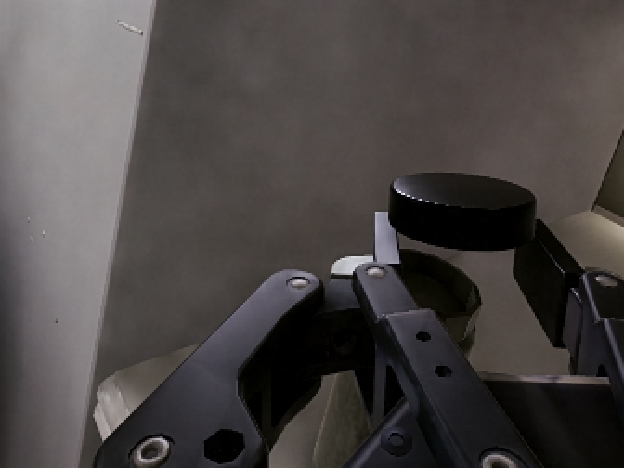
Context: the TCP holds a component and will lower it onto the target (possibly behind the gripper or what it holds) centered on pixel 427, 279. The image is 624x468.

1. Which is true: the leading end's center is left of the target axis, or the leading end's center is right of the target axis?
Right

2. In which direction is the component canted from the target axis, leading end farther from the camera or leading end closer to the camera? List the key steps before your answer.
Leading end at (459, 224)
10 mm back along its center line: (460, 193)
If it were straight, that would be at (468, 196)
The difference has a component of 0.7 px farther from the camera
At about 1.03 px/mm, that's 0.7 / 1.03 = 0.7 mm
Its upper end leans asin(0.7 / 10) = 4° that way, so its leading end points closer to the camera
Answer: Closer

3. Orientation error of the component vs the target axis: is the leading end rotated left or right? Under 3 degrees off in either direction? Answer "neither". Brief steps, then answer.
Leading end at (459, 224)
10 mm back along its center line: (460, 193)
If it were straight, that would be at (468, 196)
The difference has a component of 8.1 px left
At about 3.29 px/mm, that's 8.1 / 3.29 = 2.5 mm
Its upper end leans asin(2.5 / 10) = 14° that way, so its leading end points right
Answer: Right

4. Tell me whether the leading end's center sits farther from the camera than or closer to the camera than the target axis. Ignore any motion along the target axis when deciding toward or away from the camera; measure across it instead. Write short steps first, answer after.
Leading end at (459, 224), target at (427, 279)
Gap along the axis ≈ 27.1 mm
Pushed straight on, it lands at (434, 297)
Its miss has a component of 13.6 px closer to the camera
Scale that way ≈ 1.51 px/mm
Offset = 13.6 / 1.51 = 9.0 mm
Answer: Closer

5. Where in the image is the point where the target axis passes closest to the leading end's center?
(449, 210)

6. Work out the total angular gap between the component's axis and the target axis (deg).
15 degrees
